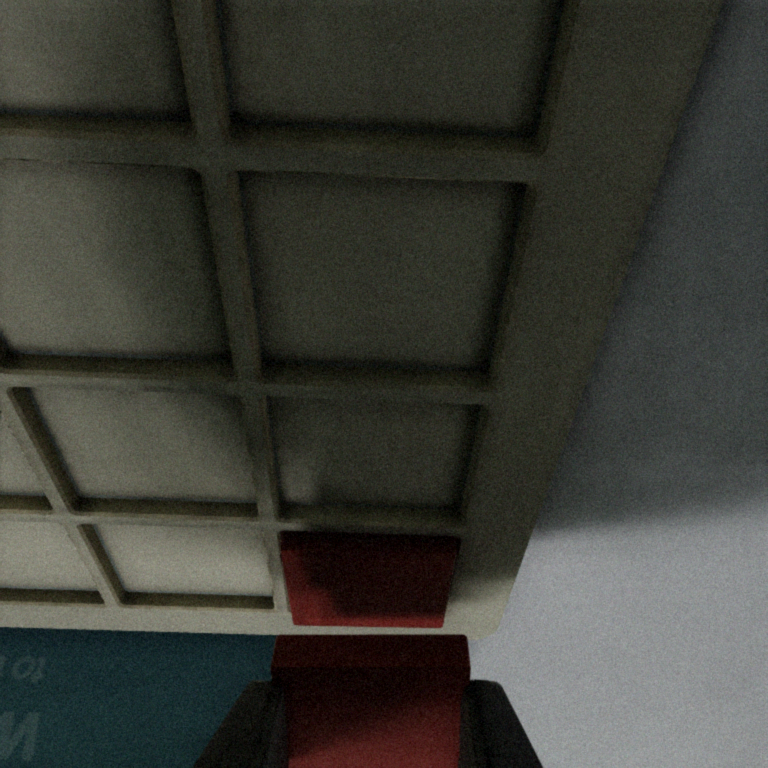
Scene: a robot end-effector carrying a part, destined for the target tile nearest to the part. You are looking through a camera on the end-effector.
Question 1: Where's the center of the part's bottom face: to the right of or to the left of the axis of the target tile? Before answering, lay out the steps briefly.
Leading end at (373, 697), target tile at (368, 593)
Gap along the axis ≈ 15.9 mm
Pushed straight on, it lands at (375, 591)
Its miss has a component of 7.1 px right
Scale that way ≈ 6.49 px/mm
Offset = 7.1 / 6.49 = 1.1 mm
So: right
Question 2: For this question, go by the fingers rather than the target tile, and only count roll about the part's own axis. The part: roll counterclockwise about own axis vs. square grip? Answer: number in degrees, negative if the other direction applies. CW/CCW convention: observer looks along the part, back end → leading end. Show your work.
Across its leading end, its midline runs from (283, 697) to (463, 697)
Square in the fingers, that would run from (282, 695) to (463, 700)
So it's rolled about 2° counterclockwise
So: 2
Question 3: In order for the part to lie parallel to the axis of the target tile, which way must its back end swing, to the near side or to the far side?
far side
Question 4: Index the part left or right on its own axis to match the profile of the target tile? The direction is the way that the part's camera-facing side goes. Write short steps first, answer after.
Across its leading end, its midline runs from (283, 697) to (463, 697)
Matched to the target tile, that would run from (282, 695) to (463, 699)
So it's rolled about 2° left
So: right
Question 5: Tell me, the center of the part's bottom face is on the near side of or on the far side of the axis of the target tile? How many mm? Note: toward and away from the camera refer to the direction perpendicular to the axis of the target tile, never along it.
0.6 mm to the near side
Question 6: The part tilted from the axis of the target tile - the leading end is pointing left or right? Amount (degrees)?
0°
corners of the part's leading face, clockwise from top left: (275, 633), (467, 633), (460, 755), (289, 755)
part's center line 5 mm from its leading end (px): (372, 730)
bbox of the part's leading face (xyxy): [275, 633, 467, 755]
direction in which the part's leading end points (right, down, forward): [0.01, -0.48, 0.88]
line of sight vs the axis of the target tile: 63°
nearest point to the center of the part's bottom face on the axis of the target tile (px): (365, 699)
